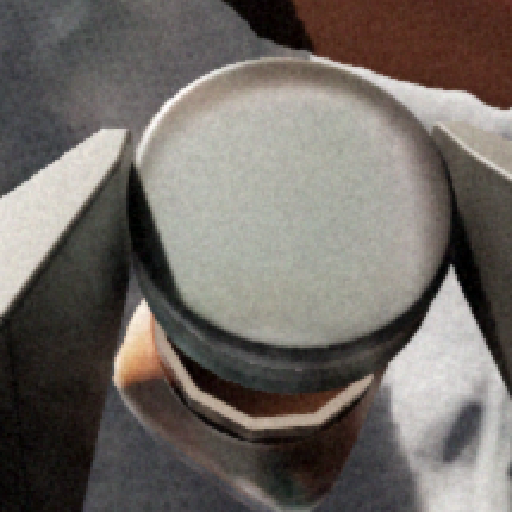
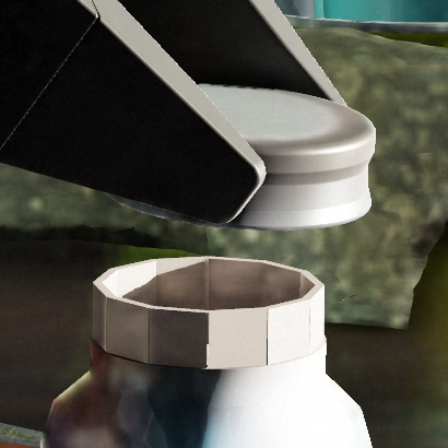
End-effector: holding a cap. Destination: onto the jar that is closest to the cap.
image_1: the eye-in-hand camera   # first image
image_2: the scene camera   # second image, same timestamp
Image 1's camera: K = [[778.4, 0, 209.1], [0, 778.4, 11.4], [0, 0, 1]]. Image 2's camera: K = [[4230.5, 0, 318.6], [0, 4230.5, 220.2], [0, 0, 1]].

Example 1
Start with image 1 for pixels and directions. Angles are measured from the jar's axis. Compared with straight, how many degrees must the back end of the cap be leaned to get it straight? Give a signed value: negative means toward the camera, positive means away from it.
-4°
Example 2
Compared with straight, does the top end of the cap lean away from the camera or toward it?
away
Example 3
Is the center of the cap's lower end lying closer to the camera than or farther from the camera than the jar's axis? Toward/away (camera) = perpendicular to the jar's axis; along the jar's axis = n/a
Farther
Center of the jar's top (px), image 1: (270, 296)
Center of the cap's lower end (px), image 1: (283, 230)
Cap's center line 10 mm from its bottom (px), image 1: (289, 196)
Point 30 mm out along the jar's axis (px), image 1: (286, 220)
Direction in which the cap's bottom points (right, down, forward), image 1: [-0.01, 0.65, 0.76]
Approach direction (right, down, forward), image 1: [0.00, 0.59, 0.80]
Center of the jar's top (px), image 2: (208, 283)
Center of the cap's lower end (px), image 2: (235, 195)
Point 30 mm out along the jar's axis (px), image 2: (211, 95)
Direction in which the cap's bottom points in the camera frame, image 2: [-0.09, 0.96, 0.25]
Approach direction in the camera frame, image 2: [-0.02, 0.97, 0.23]
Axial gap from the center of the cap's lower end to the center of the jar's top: 14.8 mm
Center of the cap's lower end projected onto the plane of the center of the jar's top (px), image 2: (234, 287)
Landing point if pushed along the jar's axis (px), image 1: (276, 266)
